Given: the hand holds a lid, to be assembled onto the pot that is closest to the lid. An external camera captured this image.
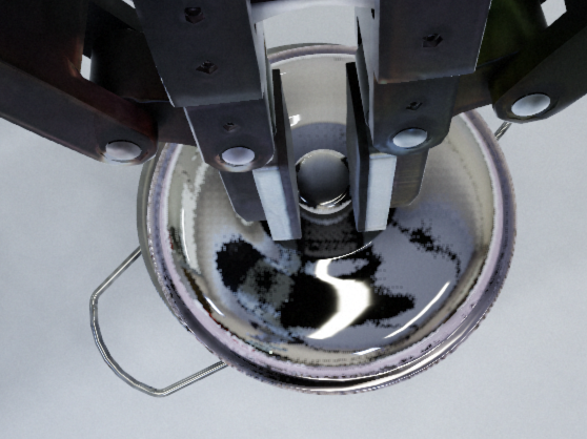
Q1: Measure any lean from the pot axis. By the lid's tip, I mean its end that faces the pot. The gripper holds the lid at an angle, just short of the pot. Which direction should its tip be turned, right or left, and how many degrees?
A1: Left, 2.4 degrees
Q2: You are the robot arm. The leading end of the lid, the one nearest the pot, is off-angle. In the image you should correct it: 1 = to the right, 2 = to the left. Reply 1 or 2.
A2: 2
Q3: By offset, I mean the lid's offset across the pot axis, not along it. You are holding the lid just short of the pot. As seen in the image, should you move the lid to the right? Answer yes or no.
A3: No
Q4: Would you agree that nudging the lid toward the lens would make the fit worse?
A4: Yes
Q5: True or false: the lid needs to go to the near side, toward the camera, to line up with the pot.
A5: False
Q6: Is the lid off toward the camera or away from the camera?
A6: toward the camera
